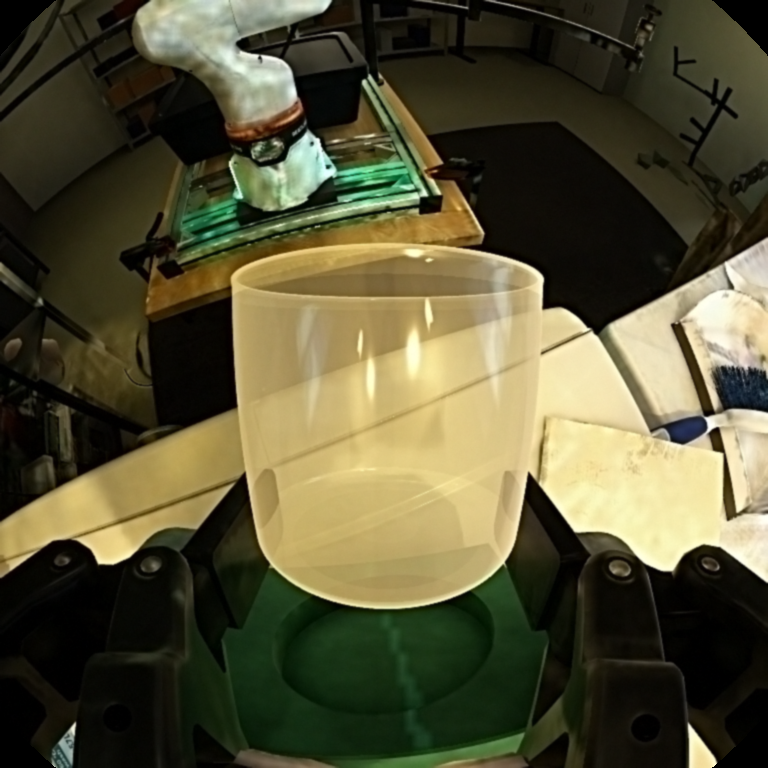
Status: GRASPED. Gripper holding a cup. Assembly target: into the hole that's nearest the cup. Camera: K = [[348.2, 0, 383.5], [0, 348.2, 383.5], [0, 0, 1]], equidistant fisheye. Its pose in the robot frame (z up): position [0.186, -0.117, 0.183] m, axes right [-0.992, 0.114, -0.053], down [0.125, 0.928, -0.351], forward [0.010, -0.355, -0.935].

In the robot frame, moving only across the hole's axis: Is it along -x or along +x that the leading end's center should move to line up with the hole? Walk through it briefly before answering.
Move right ≈ -5.7 mm, along [-1.00, -0.03, -0.09]
Move to the far side ≈ 7.3 mm, along [0.09, -0.36, -0.93]
x: -5.7 × -1.0 + 7.3 × 0.09 = 6.4 mm
Final answer: +x
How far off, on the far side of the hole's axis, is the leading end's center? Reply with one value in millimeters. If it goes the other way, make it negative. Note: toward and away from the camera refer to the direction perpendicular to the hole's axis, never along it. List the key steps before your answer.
Leading end at (386, 528), hole at (381, 630)
Gap along the axis ≈ 38.7 mm
Pushed straight in, it lands at (403, 641)
Its miss has a component of 15.0 px to the near side
Scale that way ≈ 2.06 px/mm
Offset = 15.0 / 2.06 = 7.3 mm
Final answer: -7.3
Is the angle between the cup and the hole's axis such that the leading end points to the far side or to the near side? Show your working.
If it were straight, the cup would be seen about 66° from end-on
It's seen about 58° from end-on
Its rear end leans 66 - 58 = 8° to the near side, so its leading end points to the far side
Final answer: far side
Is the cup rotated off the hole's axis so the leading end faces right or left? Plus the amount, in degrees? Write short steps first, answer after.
Leading end at (386, 528)
50 mm back along its center line: (387, 317)
If it were straight, that would be at (359, 322)
The difference has a component of 25.3 px right
At about 4.48 px/mm, that's 25.3 / 4.48 = 5.6 mm
Its rear end leans asin(5.6 / 50) = 6° that way, so its leading end points left
Final answer: 6 deg left
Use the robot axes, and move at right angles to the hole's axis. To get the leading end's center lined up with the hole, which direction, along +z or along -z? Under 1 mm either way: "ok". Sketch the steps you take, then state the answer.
Move right ≈ -5.7 mm, along [-1.00, -0.03, -0.09]
Move to the far side ≈ 7.3 mm, along [0.09, -0.36, -0.93]
z: -5.7 × -0.09 + 7.3 × -0.93 = -6.3 mm
Final answer: -z
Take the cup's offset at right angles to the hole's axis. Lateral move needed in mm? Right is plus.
-5.7 mm
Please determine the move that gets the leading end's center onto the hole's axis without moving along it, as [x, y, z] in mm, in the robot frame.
[6.4, -2.4, -6.3]
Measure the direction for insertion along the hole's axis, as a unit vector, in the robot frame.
[0.00, 0.93, -0.36]
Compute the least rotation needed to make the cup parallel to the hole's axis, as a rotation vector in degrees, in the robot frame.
[8, 3, 7]
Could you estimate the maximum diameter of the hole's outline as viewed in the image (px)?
223
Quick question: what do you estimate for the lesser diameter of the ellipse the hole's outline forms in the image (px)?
137
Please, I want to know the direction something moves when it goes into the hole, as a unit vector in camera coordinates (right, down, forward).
[0.13, 0.99, 0.00]
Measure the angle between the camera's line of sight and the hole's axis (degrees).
50
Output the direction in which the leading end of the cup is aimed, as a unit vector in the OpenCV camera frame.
[0.00, 0.99, 0.14]
